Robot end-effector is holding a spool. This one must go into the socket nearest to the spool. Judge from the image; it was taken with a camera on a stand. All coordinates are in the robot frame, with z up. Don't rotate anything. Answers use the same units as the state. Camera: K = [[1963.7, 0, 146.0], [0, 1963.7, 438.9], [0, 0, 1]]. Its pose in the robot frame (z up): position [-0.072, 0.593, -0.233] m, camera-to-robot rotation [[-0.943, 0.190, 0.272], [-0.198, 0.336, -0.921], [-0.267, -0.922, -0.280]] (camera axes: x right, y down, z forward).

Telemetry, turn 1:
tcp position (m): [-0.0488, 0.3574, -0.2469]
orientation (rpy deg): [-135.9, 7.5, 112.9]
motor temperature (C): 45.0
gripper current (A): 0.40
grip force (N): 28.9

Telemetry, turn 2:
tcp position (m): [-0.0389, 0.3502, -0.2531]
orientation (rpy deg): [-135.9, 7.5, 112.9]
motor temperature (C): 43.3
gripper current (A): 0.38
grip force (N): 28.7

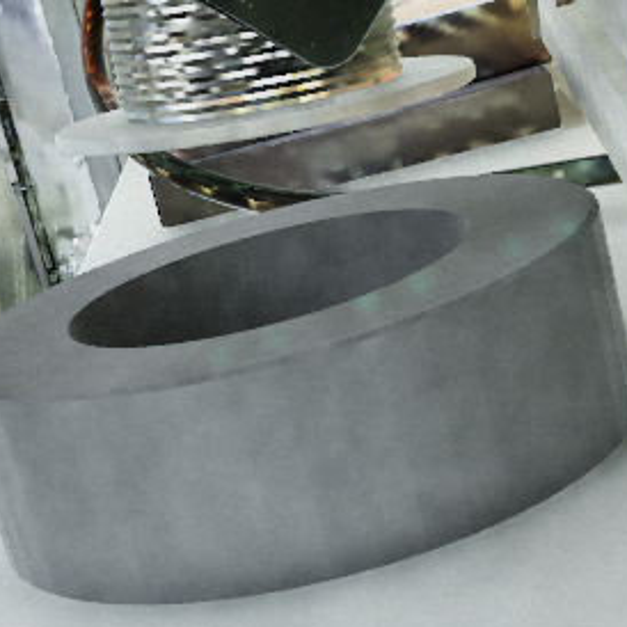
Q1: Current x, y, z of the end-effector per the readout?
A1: [-0.0389, 0.3502, -0.2531]
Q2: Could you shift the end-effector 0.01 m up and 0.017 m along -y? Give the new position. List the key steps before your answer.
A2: Now at [-0.0389, 0.3502, -0.2531]
Move by [0.0000, -0.0170, 0.0100]
x: -0.0389 + 0.0000 = -0.0389
y: 0.3502 - 0.0170 = 0.3332
z: -0.2531 + 0.0100 = -0.2431
So: [-0.0389, 0.3332, -0.2431]
